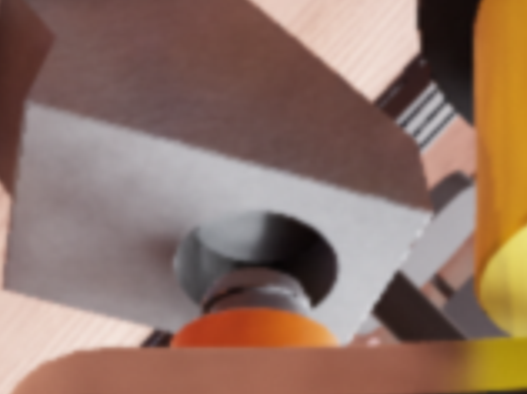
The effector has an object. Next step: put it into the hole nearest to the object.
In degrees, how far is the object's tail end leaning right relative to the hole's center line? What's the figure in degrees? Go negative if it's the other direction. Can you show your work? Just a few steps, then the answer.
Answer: Leading end at (256, 292)
10 mm back along its center line: (255, 336)
If it were straight, that would be at (254, 332)
The difference has a component of 0.8 px right
At about 5.3 px/mm, that's 0.8 / 5.3 = 0.2 mm
Its tail end leans asin(0.2 / 10) = 1° that way, so its leading end points left
So: 1

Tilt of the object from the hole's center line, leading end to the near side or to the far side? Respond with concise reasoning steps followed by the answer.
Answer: If it were straight, the object would be seen about 48° from end-on
It's seen about 57° from end-on
Its tail end leans 57 - 48 = 9° to the far side, so its leading end points to the near side
So: near side

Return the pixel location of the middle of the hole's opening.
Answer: (256, 271)

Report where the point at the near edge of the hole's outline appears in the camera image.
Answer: (258, 210)

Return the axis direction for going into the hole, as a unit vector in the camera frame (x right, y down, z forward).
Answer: [0.00, -0.64, 0.77]

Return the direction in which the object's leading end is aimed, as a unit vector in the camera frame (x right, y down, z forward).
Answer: [-0.01, -0.74, 0.67]

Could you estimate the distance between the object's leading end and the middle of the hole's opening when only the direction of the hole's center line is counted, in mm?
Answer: 5.7 mm

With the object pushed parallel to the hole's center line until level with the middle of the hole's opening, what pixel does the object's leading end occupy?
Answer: (256, 271)

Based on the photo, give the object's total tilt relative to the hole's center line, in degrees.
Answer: 8°
